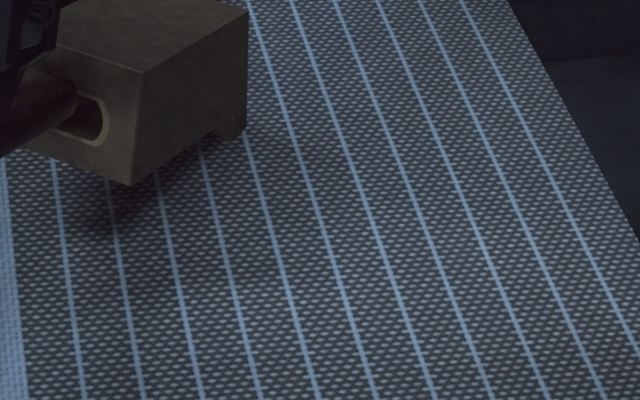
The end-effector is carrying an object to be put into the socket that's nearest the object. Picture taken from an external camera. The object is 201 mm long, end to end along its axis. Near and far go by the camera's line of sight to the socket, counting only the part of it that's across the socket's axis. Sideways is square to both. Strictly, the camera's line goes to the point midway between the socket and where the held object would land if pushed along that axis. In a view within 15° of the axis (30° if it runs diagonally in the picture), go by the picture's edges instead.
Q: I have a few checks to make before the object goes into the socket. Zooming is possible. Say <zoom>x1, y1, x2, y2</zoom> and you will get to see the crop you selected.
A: <zoom>0, 0, 210, 210</zoom>
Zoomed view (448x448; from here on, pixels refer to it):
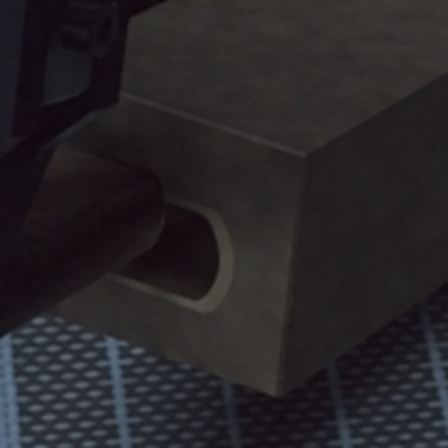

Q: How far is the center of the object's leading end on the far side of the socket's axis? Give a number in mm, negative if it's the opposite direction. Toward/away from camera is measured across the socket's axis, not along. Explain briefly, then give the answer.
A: Leading end at [101, 189], socket at [145, 239]
Gap along the axis ≈ 0.8 mm
Pushed straight in, it lands at [105, 186]
Its miss has a component of 8.3 px farther from the camera
Scale that way ≈ 7.19 px/mm
Offset = 8.3 / 7.19 = 1.2 mm
=> 1.2

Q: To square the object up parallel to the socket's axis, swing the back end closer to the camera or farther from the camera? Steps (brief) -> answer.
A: If it were straight, the object would be seen about 39° from end-on
It's seen about 33° from end-on
Its back end leans 39 - 33 = 6° closer to the camera, so its leading end points farther from the camera
=> Farther

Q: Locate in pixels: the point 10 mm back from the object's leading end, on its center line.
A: [57, 215]

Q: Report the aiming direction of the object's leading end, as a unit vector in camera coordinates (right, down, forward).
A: [0.33, -0.34, 0.88]

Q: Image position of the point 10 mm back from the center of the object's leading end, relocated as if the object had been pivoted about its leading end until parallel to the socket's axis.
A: [49, 217]

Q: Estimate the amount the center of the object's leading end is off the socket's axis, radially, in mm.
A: 7.2
